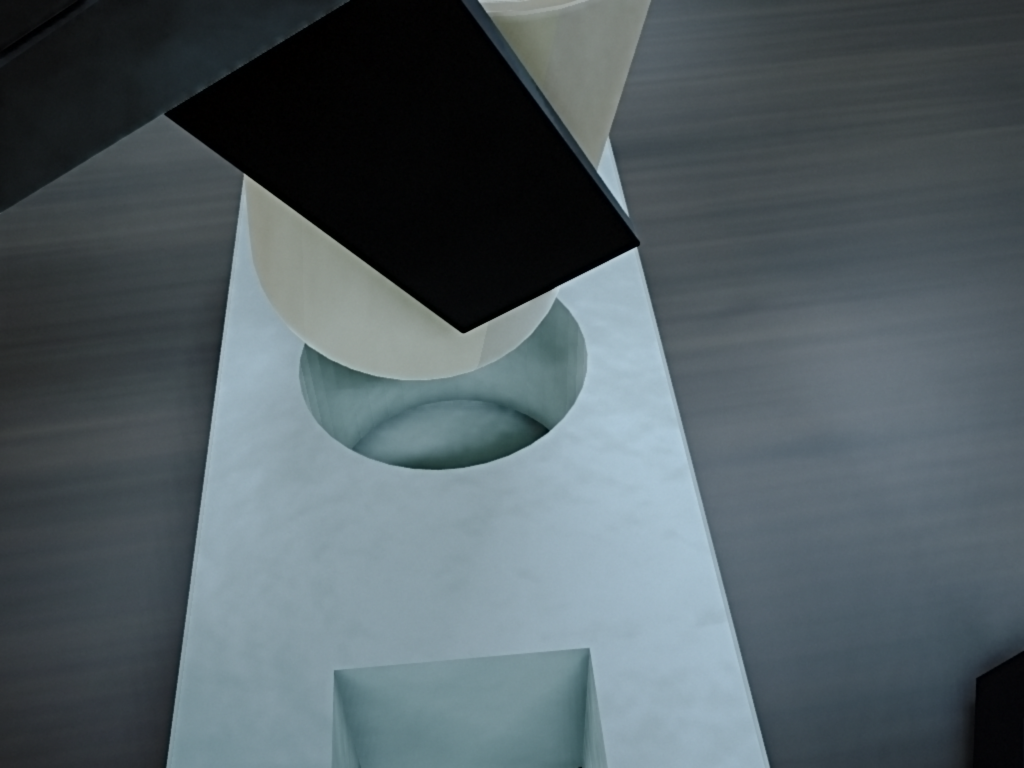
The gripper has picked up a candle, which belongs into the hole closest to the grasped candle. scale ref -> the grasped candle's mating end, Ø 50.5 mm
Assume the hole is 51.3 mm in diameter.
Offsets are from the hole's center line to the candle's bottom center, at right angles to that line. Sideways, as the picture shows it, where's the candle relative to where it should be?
Too far left
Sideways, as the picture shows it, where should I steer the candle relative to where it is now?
Further right
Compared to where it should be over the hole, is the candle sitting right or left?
left
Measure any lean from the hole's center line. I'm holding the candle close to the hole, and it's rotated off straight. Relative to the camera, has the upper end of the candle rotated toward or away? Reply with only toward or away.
toward
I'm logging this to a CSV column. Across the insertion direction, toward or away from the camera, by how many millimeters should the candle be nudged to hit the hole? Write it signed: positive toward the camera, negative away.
2.2
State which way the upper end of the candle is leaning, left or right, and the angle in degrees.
Right, 8 degrees
